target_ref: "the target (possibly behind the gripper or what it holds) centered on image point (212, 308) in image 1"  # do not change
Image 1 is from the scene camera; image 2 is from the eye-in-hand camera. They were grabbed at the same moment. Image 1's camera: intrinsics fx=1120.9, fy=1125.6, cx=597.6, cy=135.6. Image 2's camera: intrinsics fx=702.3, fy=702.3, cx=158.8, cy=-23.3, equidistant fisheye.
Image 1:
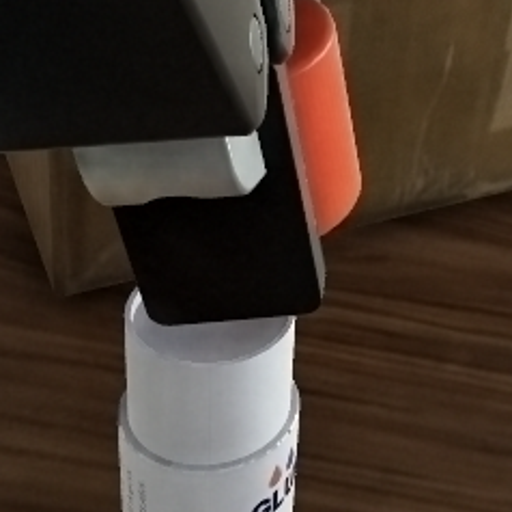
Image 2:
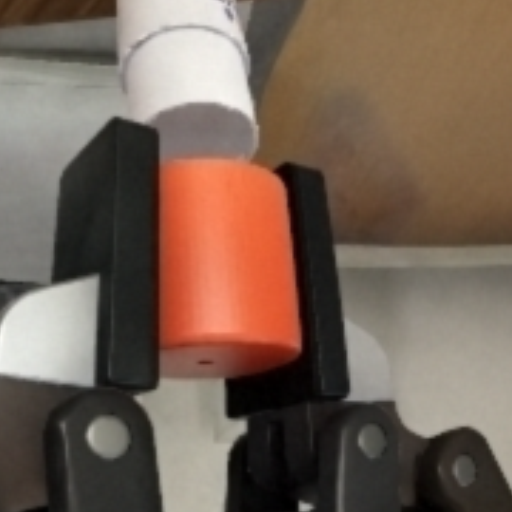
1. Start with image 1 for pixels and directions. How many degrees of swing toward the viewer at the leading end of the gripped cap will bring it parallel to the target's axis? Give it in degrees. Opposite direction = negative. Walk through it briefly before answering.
Leading end at (263, 194)
10 mm back along its center line: (250, 135)
If it were straight, that would be at (266, 133)
The difference has a component of 1.1 px toward the viewer
At about 4.12 px/mm, that's 1.1 / 4.12 = 0.3 mm
Its back end leans asin(0.3 / 10) = 2° that way, so its leading end points away from the viewer
Answer: 2
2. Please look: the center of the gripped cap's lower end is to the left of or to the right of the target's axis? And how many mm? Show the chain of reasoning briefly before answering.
Leading end at (263, 194), target at (212, 308)
Gap along the axis ≈ 17.2 mm
Pushed straight on, it lands at (260, 288)
Its miss has a component of 47.5 px to the right
Scale that way ≈ 7.27 px/mm
Offset = 47.5 / 7.27 = 6.5 mm
Answer: right, 6.5 mm
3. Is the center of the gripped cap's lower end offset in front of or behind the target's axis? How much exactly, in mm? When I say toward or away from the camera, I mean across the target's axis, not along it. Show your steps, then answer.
Image 1: leading end at (263, 194), target at (212, 308)
Image 2: leading end at (198, 198), target at (195, 147)
Let g be the gap along the axis, d the offset away from image 1's camera, and s the offset to the right in image 1
s ≈ 6.5 mm
In image 1 it looks 15.4 mm out along the axis: 0.75 g + 0.66 d - 0.02 s = 15.4
In image 2 it looks 8.1 mm out along the axis: 0.76 g - 0.3 d - 0.57 s = 8.1
Solving: g = 17.1 mm, d = 4.1 mm
Answer: behind, 4.1 mm
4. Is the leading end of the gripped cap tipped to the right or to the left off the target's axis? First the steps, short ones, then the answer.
Leading end at (263, 194)
10 mm back along its center line: (250, 135)
If it were straight, that would be at (266, 133)
The difference has a component of 15.5 px to the left
At about 7.79 px/mm, that's 15.5 / 7.79 = 2.0 mm
Its back end leans asin(2.0 / 10) = 12° that way, so its leading end points to the right
Answer: right
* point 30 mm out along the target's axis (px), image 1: (214, 131)
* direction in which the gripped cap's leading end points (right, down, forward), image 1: [0.00, 0.81, 0.59]
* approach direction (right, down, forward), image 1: [-0.19, 0.83, 0.52]
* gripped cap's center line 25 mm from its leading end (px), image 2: (205, 357)
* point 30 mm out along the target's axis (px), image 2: (214, 294)
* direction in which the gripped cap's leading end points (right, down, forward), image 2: [-0.02, -0.72, 0.69]
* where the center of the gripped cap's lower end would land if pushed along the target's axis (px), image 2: (188, 118)
